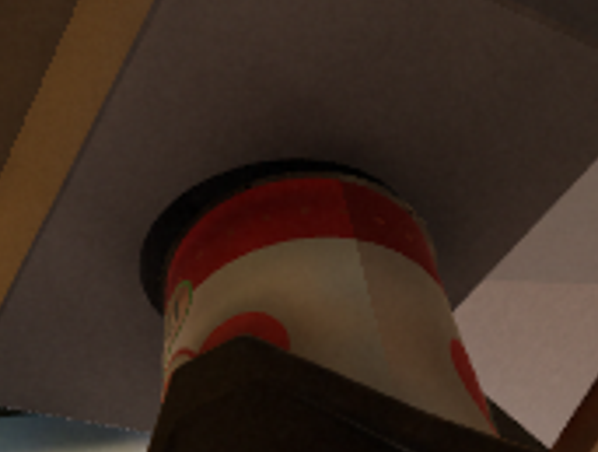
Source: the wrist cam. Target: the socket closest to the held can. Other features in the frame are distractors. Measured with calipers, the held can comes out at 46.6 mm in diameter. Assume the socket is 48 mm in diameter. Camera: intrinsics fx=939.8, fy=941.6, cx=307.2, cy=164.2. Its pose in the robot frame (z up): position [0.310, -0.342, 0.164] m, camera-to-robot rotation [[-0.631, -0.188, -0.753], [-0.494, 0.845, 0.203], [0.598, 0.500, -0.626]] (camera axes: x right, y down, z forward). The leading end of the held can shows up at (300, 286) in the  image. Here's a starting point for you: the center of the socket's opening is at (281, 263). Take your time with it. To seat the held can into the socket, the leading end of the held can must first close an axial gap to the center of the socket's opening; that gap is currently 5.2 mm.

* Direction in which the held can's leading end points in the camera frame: [-0.12, -0.54, 0.83]
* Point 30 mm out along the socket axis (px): (303, 416)
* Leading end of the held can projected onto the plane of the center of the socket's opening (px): (297, 263)
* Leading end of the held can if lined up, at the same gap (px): (284, 287)

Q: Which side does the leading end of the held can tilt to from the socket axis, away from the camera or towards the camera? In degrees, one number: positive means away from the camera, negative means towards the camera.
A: 9.2

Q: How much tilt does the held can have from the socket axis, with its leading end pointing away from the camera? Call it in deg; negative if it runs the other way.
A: 9.2

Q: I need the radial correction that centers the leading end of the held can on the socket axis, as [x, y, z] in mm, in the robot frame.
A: [2.0, 1.2, -1.3]

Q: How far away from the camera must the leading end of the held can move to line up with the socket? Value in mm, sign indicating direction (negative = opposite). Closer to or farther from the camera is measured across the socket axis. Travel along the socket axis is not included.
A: -0.5

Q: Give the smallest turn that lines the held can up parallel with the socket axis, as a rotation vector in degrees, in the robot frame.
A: [-6, -5, 5]

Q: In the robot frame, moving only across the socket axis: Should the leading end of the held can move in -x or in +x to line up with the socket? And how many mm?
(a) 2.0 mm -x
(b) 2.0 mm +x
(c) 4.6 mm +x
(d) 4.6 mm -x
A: b
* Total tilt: 9.2 deg
